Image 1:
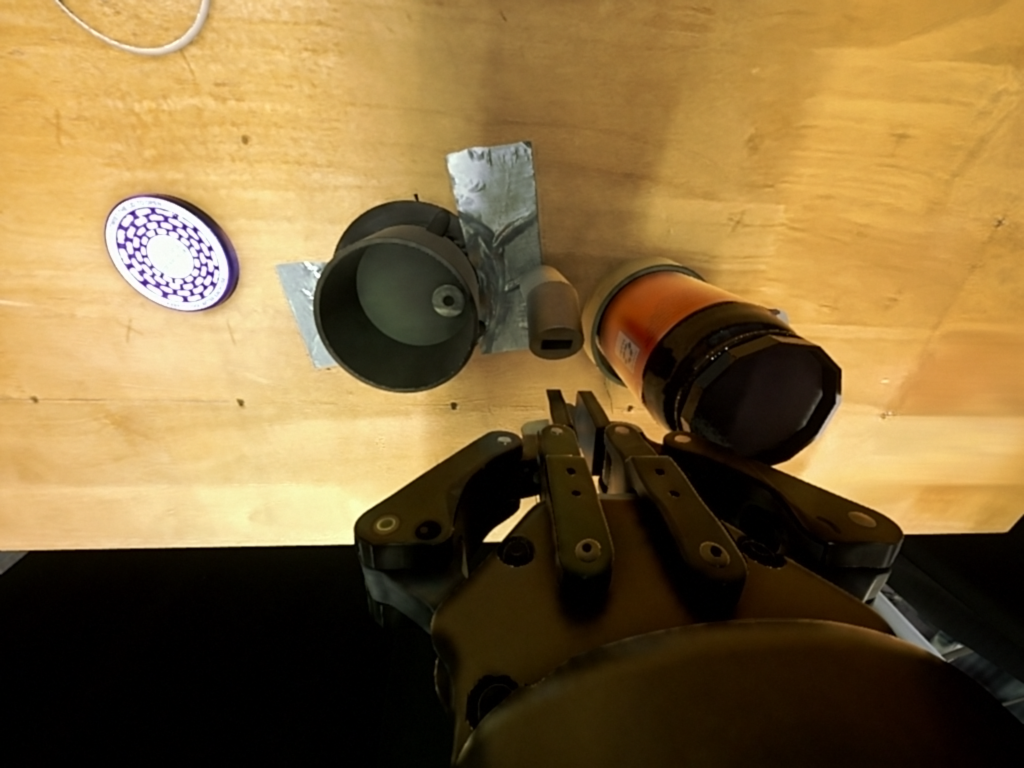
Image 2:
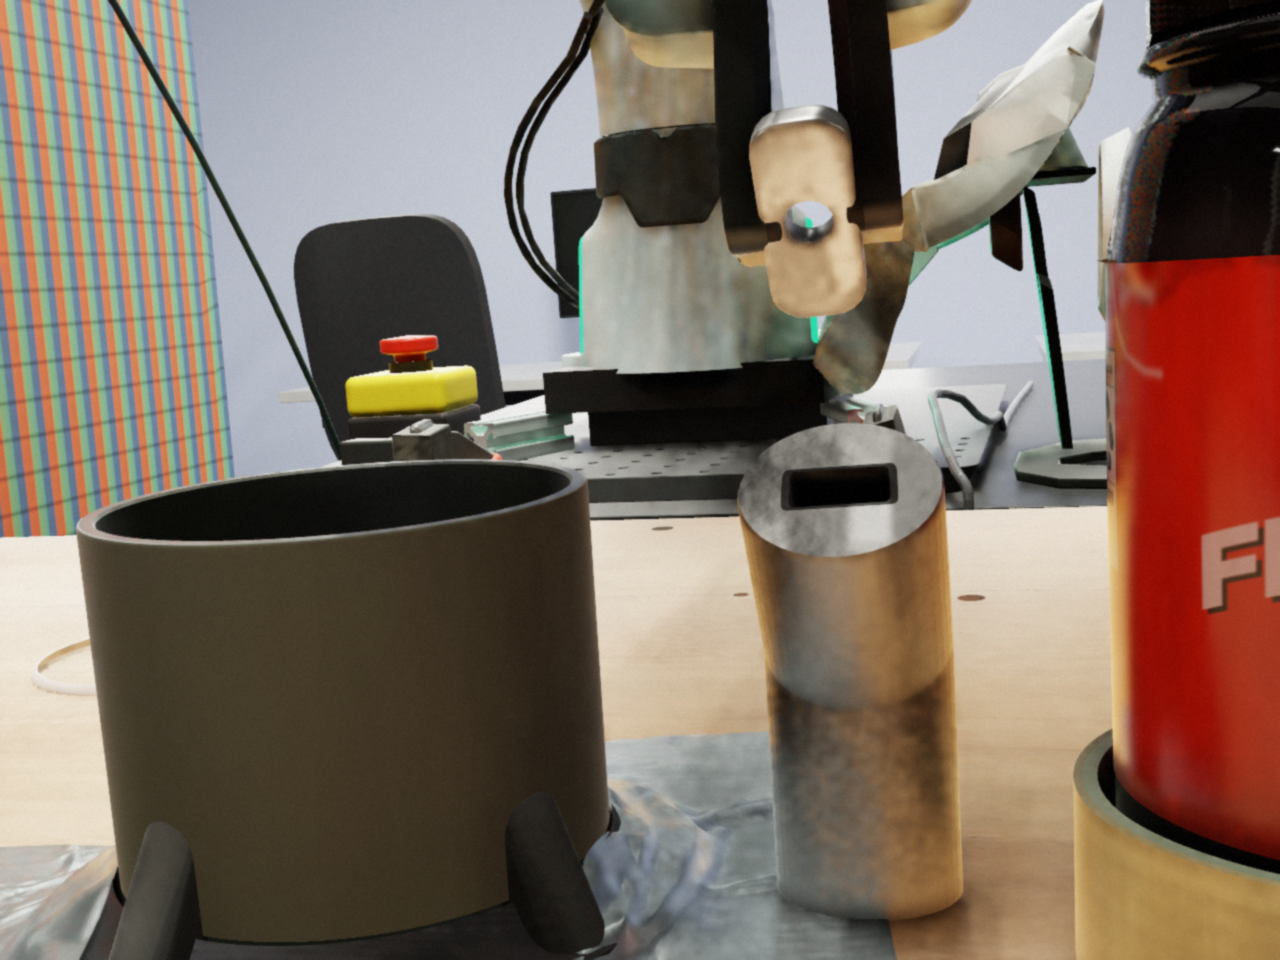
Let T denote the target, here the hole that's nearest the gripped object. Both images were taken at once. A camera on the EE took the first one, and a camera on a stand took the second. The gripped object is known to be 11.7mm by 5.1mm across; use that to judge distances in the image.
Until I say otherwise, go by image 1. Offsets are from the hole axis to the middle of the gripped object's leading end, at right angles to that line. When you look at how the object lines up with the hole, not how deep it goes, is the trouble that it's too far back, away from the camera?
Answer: Yes
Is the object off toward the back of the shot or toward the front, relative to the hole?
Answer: Toward the back
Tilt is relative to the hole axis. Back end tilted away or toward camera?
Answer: toward
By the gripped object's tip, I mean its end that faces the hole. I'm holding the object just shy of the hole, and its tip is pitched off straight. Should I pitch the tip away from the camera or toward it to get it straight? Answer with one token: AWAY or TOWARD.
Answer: TOWARD
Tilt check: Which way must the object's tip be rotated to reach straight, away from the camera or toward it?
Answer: The tip must be rotated 6° toward the camera.
